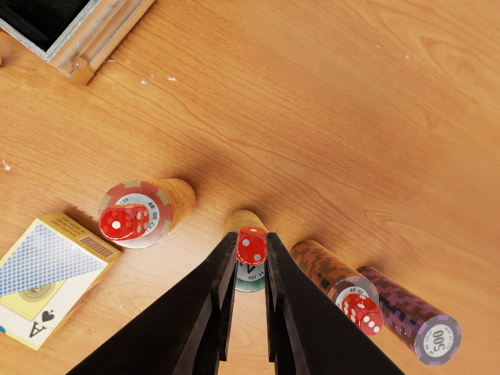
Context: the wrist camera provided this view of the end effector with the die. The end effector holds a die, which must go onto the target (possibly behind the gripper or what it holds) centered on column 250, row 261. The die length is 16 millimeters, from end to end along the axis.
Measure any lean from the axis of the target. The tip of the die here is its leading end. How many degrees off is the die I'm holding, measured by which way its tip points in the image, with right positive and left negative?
7°
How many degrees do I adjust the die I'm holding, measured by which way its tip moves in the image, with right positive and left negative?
-7°
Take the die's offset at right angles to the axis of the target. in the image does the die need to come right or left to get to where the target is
left
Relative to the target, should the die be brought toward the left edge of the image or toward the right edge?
It should be brought toward the left edge.
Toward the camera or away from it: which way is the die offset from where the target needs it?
Toward
